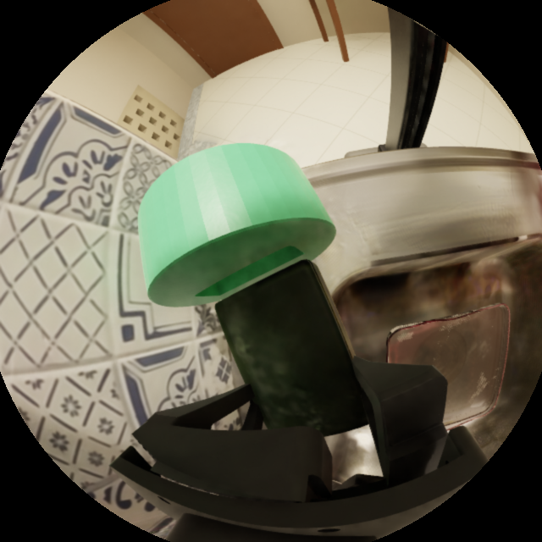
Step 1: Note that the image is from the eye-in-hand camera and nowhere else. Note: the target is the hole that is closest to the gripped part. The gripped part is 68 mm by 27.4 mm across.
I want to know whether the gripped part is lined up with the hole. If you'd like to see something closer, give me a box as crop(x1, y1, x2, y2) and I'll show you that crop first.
crop(110, 180, 440, 510)
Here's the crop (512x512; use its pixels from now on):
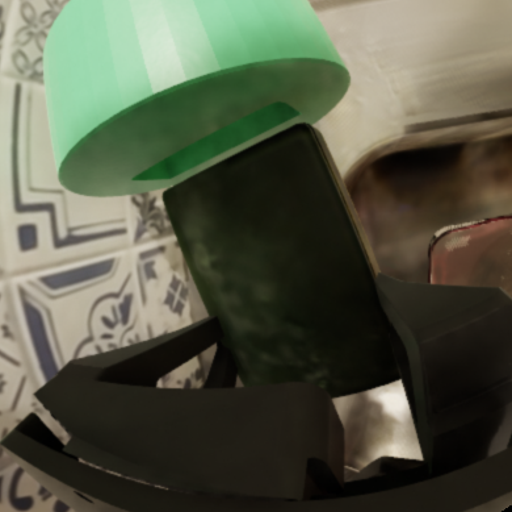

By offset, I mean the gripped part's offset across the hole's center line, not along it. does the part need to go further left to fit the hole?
yes

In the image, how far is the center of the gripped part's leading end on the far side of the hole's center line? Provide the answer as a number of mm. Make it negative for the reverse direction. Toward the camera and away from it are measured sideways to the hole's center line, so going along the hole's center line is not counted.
-1.1

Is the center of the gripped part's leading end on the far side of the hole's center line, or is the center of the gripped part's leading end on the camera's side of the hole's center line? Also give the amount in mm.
1.1 mm to the camera's side

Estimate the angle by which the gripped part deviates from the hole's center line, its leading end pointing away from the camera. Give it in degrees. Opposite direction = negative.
+0.2

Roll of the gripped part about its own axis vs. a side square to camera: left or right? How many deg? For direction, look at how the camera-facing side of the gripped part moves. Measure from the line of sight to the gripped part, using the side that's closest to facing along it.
22.7 degrees left

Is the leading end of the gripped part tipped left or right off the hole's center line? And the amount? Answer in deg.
1.0 degrees left

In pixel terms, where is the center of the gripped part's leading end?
x=235, y=159

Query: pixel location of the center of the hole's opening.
x=211, y=147

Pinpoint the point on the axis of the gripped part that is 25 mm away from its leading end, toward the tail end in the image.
x=259, y=217

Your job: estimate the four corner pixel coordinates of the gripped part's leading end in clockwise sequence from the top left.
x=155, y=191, x=301, y=116, x=315, y=126, x=190, y=187

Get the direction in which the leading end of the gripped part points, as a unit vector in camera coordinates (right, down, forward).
[-0.38, -0.90, 0.23]

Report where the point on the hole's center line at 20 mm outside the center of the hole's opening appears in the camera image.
x=228, y=193

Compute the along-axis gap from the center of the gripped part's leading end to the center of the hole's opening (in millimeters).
8.2

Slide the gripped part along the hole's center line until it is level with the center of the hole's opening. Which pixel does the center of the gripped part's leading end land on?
x=228, y=140

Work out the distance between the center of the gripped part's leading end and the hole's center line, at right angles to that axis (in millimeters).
7.5
